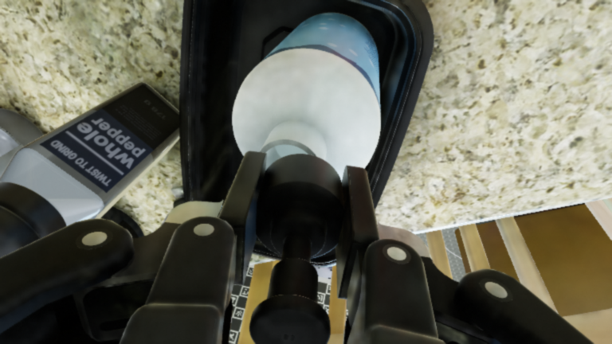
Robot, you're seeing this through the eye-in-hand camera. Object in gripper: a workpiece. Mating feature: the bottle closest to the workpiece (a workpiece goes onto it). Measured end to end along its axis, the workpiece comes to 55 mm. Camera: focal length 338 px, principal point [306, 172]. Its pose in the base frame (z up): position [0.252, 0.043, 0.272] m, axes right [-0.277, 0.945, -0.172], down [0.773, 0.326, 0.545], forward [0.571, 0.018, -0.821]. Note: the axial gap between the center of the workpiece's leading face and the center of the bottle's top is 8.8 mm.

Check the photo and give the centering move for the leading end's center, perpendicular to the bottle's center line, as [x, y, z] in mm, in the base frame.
[-0.1, -6.8, 0.0]
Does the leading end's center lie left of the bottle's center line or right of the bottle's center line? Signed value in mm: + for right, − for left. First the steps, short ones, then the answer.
Leading end at [301, 190], bottle at [288, 169]
Gap along the axis ≈ 8.8 mm
Pushed straight on, it lands at [306, 175]
Its miss has a component of 18.9 px right
Scale that way ≈ 2.77 px/mm
Offset = 18.9 / 2.77 = 6.8 mm
=> 6.8
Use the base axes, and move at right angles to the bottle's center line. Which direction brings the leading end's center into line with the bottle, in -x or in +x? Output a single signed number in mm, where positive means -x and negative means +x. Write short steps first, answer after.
Move right ≈ -6.8 mm, along [0.01, 1.00, 0.00]
Move away from the camera ≈ 0.0 mm, along [1.00, -0.01, 0.00]
x: -6.8 × 0.01 + 0.0 × 1.0 = -0.1 mm
=> 0.1
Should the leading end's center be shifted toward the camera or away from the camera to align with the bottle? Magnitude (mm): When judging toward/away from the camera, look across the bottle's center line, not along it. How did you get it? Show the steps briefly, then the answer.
Leading end at [301, 190], bottle at [288, 169]
Gap along the axis ≈ 8.8 mm
Pushed straight on, it lands at [306, 175]
Its miss has a component of 0.0 px away from the camera
Scale that way ≈ 2.26 px/mm
Offset = 0.0 / 2.26 = 0.0 mm
=> 0.0 mm
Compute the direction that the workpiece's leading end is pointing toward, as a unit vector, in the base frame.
[0.14, -0.11, -0.98]
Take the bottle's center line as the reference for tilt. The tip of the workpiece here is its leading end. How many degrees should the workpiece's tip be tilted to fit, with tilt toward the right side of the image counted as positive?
6°
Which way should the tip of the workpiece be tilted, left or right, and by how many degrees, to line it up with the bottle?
Right, 6 degrees
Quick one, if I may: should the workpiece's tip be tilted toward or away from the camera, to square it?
Toward
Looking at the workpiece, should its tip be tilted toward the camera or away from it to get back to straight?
toward
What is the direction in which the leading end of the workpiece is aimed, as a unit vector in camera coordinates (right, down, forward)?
[0.03, -0.46, 0.89]
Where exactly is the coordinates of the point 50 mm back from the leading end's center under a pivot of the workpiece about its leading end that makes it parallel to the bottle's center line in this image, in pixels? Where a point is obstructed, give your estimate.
[259, 324]
